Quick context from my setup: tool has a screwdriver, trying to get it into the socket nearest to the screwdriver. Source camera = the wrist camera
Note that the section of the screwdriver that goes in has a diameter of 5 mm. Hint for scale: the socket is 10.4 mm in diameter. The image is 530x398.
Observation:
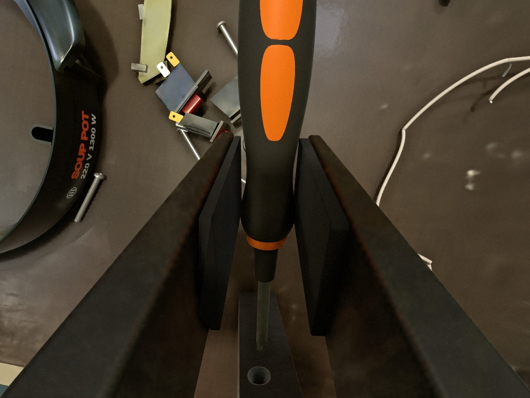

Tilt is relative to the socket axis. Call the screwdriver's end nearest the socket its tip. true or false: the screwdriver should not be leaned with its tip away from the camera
true
